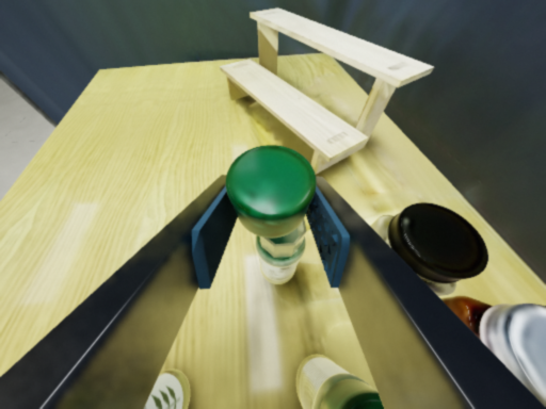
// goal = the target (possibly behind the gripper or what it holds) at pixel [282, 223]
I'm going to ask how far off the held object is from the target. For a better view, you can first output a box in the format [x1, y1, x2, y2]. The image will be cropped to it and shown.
[220, 150, 340, 270]
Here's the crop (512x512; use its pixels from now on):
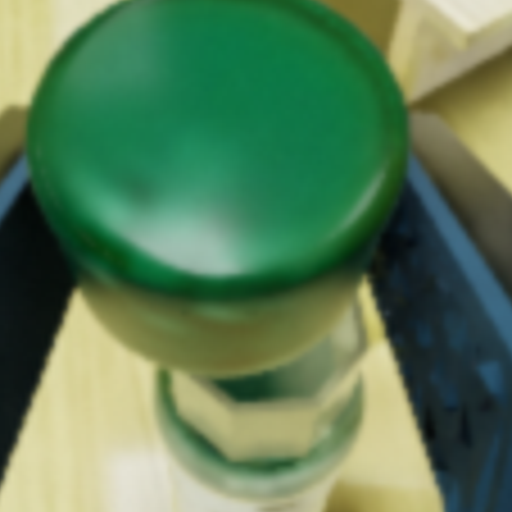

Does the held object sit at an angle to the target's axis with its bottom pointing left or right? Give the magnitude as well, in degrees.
0°

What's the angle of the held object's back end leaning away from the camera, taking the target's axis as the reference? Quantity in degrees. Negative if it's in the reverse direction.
-5

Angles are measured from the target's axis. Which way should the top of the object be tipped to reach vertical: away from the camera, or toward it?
away
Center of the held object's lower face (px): (219, 233)
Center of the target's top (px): (264, 315)
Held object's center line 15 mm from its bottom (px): (218, 161)
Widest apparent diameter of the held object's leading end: 297 px
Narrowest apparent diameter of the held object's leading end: 264 px
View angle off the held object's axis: 28°
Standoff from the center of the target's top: 1.99 cm
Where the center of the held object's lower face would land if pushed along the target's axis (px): (219, 313)
